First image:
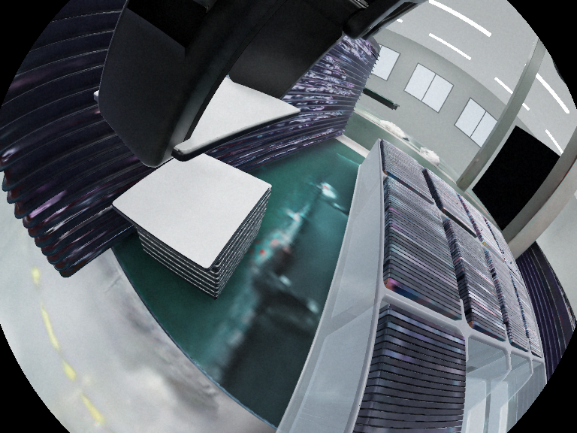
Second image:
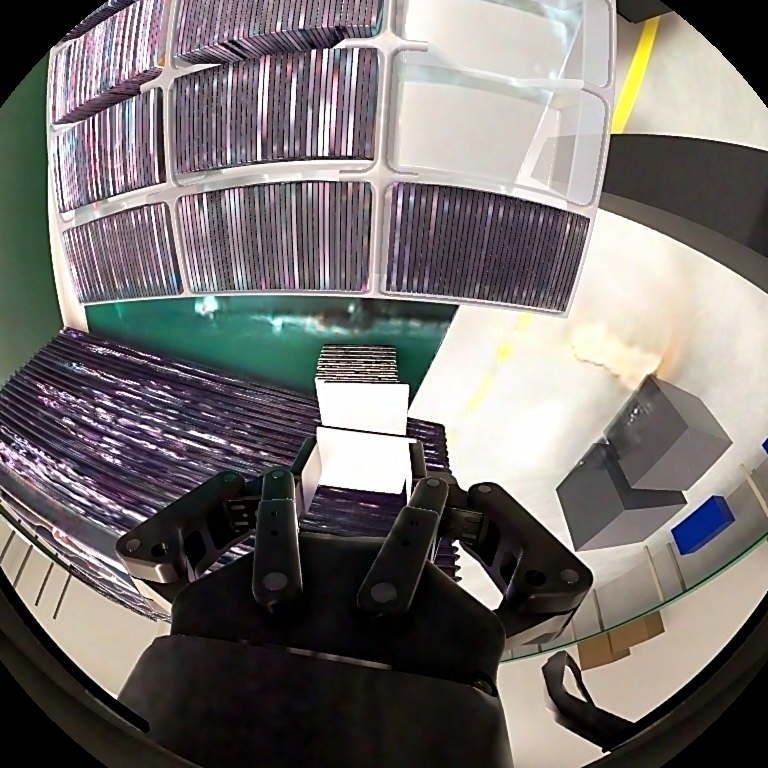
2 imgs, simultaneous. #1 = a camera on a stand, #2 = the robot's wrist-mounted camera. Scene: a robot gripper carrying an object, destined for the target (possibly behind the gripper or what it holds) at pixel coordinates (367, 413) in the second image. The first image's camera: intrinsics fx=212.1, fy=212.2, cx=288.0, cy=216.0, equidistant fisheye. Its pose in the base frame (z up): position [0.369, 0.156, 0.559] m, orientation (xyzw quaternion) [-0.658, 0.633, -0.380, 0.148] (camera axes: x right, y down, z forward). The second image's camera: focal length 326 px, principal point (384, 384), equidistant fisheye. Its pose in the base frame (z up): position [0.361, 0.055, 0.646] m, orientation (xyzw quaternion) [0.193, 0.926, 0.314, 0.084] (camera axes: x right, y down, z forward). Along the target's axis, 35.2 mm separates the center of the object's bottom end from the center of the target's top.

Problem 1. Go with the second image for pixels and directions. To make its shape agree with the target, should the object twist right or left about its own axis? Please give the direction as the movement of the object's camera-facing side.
Left
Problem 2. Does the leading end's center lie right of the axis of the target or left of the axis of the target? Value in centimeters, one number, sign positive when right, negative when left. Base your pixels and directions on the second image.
+0.04
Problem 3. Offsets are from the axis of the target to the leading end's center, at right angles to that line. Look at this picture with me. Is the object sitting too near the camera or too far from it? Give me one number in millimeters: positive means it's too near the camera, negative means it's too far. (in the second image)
-1.0 mm
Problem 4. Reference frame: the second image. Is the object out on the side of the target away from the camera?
Yes
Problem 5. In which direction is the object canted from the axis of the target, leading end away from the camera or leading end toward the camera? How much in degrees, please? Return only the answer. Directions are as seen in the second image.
2° away
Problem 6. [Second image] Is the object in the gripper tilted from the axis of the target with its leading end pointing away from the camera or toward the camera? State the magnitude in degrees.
2° away
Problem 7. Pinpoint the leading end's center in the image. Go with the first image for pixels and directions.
(198, 99)
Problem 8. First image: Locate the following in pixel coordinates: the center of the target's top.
(193, 192)
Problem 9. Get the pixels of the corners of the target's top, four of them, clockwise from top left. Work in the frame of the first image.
(109, 203), (189, 148), (271, 186), (208, 271)
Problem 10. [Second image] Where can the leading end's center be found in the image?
(363, 461)
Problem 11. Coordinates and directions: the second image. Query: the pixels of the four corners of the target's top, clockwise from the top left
(322, 382), (410, 384), (405, 440), (331, 438)
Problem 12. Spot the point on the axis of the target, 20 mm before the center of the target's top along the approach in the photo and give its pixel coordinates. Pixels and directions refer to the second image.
(364, 438)
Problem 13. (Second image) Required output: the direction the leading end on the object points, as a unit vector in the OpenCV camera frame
[0.03, -0.58, 0.81]
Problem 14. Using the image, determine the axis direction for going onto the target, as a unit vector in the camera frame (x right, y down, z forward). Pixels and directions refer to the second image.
[0.03, -0.61, 0.79]
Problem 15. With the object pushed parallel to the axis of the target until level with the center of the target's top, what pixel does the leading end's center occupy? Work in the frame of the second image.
(367, 414)
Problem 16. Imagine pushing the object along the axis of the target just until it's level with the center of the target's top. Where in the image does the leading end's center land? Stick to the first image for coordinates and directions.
(191, 191)
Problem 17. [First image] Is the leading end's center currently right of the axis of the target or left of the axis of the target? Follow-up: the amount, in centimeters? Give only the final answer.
0.10 cm left
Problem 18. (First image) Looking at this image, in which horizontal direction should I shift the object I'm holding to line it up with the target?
To the right.
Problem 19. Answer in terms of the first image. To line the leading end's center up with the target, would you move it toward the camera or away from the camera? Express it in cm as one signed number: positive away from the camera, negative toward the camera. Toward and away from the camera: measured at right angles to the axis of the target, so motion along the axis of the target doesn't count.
-0.04
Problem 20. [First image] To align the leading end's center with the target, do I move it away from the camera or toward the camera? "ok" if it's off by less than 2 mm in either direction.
ok
